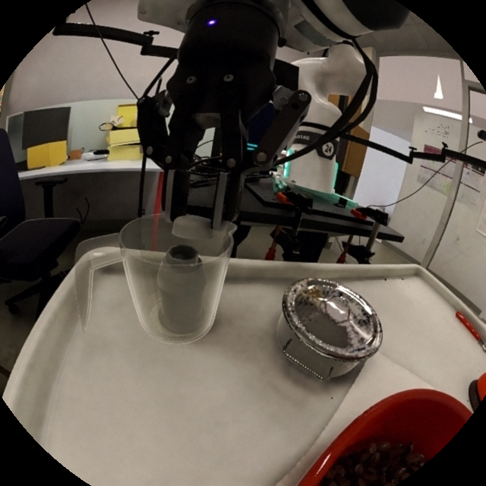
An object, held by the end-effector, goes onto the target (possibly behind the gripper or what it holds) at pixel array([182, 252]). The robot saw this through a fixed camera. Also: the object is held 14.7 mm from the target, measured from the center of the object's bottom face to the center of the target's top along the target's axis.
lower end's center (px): (192, 233)
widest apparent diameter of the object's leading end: 42 px
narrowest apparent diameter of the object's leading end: 10 px
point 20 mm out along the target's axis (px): (184, 226)
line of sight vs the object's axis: 76°
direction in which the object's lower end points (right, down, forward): [-0.15, 0.95, 0.26]
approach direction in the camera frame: [-0.18, 0.88, 0.43]
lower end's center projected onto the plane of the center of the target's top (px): (191, 251)
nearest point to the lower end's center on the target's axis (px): (183, 233)
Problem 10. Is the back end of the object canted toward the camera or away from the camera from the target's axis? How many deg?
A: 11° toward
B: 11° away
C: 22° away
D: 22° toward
B
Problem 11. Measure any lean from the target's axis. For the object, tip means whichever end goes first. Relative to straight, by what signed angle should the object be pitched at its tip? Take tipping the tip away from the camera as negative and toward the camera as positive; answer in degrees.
-11°
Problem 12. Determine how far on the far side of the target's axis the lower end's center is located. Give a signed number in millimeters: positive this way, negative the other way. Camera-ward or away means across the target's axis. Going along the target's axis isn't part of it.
1.6
